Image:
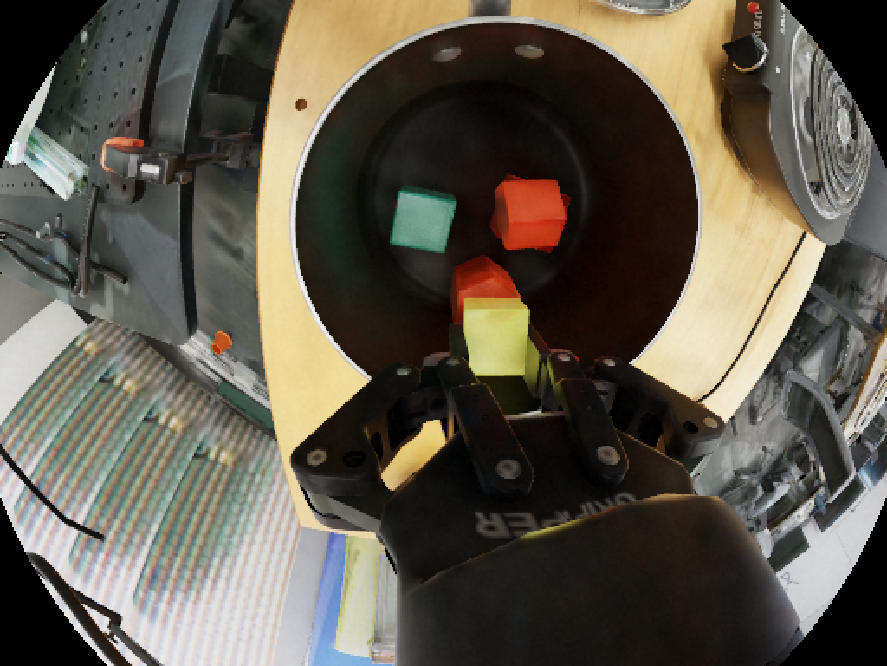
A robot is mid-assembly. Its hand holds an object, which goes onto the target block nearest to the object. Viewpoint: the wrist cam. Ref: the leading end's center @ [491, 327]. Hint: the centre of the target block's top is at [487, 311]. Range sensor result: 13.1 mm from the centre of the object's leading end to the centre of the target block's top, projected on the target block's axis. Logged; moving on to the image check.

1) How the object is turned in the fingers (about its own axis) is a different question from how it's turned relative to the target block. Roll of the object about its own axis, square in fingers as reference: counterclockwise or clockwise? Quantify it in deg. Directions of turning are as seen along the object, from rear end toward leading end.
Counterclockwise, 1 degree

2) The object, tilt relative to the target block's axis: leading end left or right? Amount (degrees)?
0 degrees

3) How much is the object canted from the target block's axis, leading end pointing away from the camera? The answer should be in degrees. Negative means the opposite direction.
16

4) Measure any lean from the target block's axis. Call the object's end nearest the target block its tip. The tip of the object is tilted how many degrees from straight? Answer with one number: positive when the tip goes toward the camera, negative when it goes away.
-16°

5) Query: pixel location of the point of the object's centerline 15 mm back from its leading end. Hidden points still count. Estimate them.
[493, 335]

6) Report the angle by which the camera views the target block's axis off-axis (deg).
30 degrees

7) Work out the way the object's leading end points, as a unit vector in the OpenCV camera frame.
[0.06, -0.29, 0.96]

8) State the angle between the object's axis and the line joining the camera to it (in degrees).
16 degrees

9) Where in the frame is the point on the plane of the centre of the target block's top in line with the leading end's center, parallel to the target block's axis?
[487, 315]
